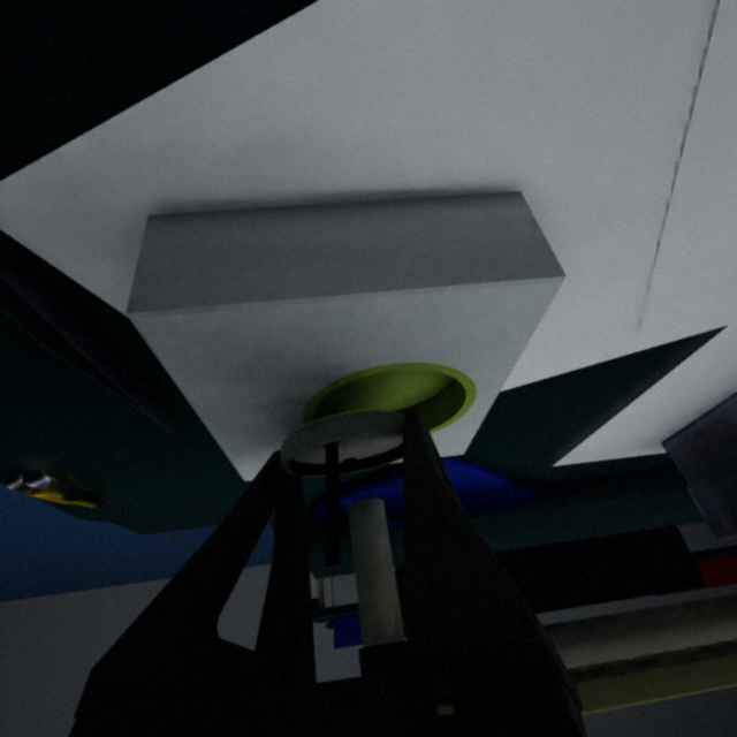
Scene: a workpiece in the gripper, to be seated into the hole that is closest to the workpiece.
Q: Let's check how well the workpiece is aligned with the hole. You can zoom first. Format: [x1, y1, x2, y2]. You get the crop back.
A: [100, 210, 510, 620]
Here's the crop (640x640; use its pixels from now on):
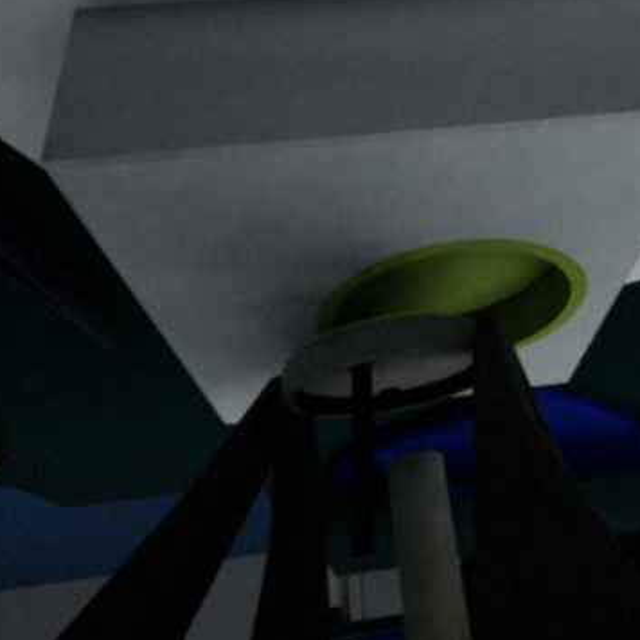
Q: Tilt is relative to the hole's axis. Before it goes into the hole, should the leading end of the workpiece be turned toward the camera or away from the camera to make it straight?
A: away
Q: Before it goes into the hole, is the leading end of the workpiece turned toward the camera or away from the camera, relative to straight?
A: toward
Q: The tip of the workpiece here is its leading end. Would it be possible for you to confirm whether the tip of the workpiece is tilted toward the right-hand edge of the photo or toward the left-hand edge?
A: It is tilted toward the left-hand edge.
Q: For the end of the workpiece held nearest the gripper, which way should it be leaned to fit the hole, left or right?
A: left
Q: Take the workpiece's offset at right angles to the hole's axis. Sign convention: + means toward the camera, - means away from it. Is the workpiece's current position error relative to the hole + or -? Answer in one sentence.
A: The error is -.
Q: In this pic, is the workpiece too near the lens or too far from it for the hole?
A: Too far
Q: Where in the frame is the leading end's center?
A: (387, 348)
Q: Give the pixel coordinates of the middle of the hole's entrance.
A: (452, 315)
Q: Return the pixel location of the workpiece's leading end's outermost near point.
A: (377, 313)
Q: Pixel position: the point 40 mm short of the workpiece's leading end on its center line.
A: (420, 539)
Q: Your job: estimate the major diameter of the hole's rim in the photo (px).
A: 242 px
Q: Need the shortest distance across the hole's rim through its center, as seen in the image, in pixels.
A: 108 px
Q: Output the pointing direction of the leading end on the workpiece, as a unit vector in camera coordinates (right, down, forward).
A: [-0.18, -0.88, 0.43]
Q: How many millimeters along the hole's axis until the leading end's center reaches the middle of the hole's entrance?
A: 4.6 mm
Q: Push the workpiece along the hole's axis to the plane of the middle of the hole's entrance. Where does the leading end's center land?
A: (385, 330)
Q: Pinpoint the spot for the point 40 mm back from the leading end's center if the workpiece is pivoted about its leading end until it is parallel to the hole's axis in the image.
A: (410, 538)
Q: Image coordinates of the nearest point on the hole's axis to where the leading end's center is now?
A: (455, 333)
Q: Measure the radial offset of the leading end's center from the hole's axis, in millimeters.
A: 15.8 mm
